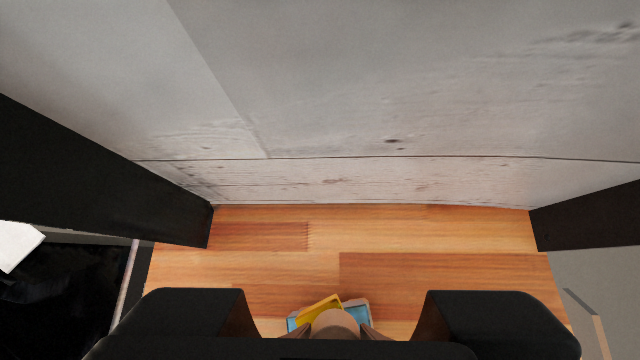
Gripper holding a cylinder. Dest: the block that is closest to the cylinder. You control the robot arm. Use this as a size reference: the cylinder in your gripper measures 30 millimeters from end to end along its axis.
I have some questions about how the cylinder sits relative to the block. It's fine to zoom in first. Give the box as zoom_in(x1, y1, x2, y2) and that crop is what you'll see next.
zoom_in(250, 210, 400, 360)
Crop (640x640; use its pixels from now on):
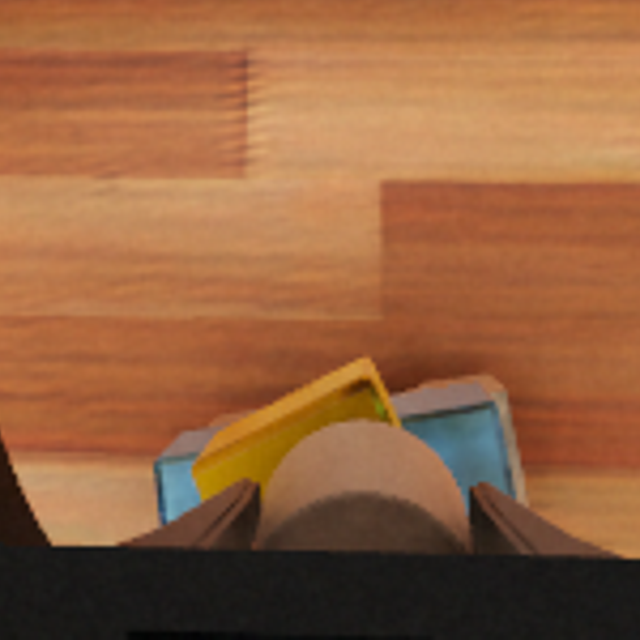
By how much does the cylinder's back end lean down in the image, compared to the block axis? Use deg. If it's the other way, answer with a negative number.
7
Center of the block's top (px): [322, 522]
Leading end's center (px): [363, 530]
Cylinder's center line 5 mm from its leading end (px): [363, 545]
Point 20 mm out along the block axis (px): [316, 560]
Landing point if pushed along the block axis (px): [363, 523]
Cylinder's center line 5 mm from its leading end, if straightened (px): [363, 540]
